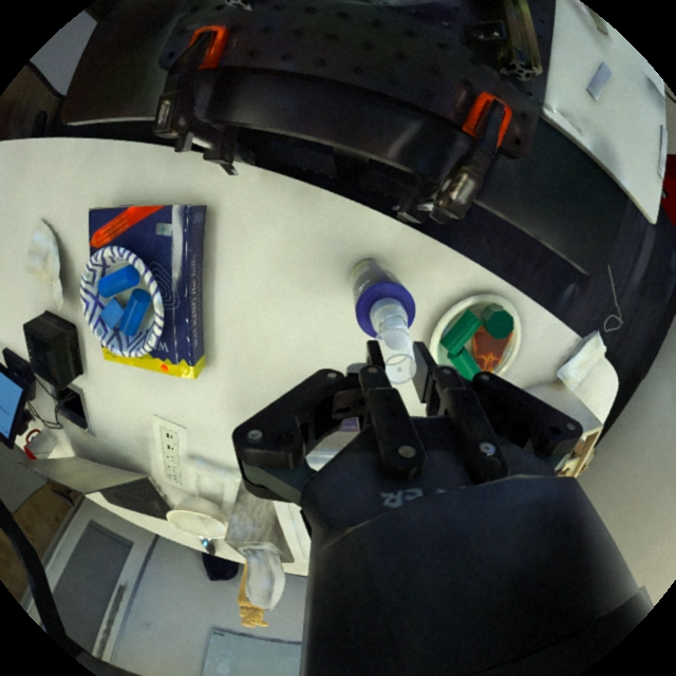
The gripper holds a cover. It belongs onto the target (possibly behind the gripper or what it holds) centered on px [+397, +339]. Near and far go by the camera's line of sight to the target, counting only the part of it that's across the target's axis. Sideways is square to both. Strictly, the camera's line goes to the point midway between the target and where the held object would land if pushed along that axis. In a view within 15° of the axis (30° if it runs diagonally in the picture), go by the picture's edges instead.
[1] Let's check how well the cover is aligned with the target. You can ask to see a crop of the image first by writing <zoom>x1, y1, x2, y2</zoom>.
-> <zoom>330, 290, 440, 400</zoom>
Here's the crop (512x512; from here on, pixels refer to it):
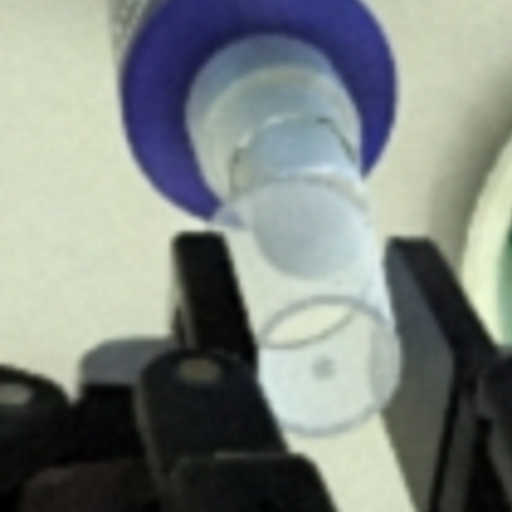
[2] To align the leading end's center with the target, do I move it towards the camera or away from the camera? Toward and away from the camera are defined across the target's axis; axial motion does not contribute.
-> towards
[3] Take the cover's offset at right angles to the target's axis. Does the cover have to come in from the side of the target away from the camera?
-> Yes
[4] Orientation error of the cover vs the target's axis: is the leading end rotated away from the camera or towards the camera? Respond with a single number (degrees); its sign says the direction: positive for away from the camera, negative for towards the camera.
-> 3.6
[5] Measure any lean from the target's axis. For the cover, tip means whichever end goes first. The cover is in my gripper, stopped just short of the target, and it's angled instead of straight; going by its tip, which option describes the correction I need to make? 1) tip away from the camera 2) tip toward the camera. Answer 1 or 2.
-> 2
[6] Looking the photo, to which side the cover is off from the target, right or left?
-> Left
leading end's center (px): x=286, y=263
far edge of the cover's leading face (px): x=316, y=340
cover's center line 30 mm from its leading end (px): x=322, y=363
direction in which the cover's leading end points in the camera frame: [0.03, -0.36, 0.93]
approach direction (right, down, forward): [0.01, -0.42, 0.91]
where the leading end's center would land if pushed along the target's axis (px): x=281, y=250
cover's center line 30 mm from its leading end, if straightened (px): x=325, y=376
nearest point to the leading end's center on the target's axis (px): x=321, y=239
